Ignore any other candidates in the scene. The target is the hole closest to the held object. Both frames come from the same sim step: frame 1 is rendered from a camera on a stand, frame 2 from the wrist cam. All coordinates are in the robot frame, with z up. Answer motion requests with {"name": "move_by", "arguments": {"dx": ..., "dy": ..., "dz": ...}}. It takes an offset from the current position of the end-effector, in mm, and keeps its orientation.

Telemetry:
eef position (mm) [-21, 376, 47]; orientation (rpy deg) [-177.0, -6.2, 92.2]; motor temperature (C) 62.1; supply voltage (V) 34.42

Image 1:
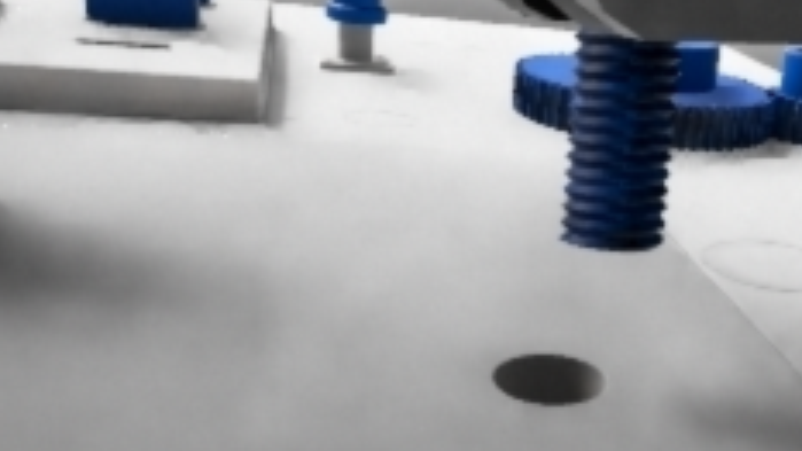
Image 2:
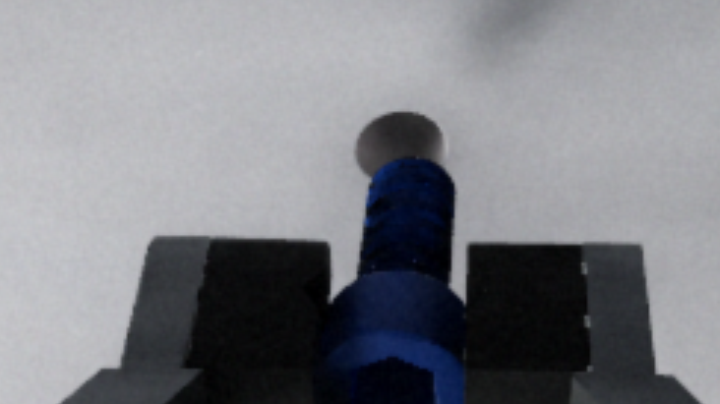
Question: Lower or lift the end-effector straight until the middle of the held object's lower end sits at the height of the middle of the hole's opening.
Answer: {"name": "move_by", "arguments": {"dx": 0, "dy": 0, "dz": -12}}
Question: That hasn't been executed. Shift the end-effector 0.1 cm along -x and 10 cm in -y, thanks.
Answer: {"name": "move_by", "arguments": {"dx": -1, "dy": -100, "dz": 0}}
